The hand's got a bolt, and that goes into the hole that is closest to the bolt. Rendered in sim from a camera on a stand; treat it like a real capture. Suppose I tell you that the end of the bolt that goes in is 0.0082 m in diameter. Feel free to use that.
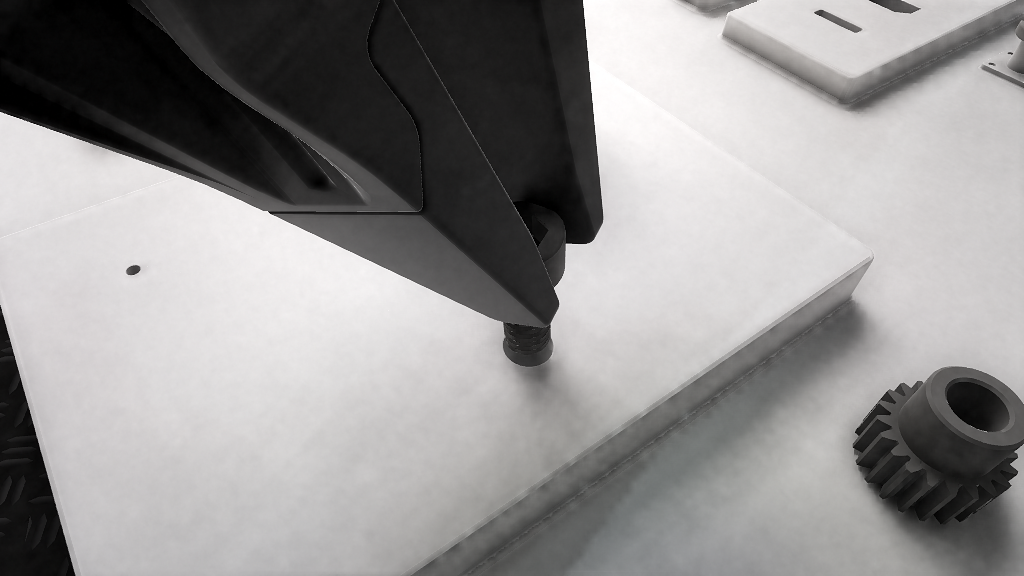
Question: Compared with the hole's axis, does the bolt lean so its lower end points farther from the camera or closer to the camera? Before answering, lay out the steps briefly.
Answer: If it were straight, the bolt would be seen about 38° from end-on
It's seen about 32° from end-on
Its tail end leans 38 - 32 = 6° closer to the camera, so its lower end points farther from the camera
=> Farther
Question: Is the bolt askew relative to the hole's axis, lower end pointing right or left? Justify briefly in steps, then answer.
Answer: Lower end at (527, 335)
10 mm back along its center line: (525, 304)
If it were straight, that would be at (530, 299)
The difference has a component of 4.5 px left
At about 6.03 px/mm, that's 4.5 / 6.03 = 0.7 mm
Its tail end leans asin(0.7 / 10) = 4° that way, so its lower end points right
=> Right
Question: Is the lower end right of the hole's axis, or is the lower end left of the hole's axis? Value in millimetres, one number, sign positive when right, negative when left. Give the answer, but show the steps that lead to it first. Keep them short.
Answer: Lower end at (527, 335), hole at (528, 345)
Gap along the axis ≈ 2.8 mm
Pushed straight in, it lands at (526, 345)
Its miss has a component of 1.4 px left
Scale that way ≈ 5.53 px/mm
Offset = 1.4 / 5.53 = 0.3 mm
=> -0.3
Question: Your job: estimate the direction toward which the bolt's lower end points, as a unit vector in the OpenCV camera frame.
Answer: [0.05, 0.58, 0.81]
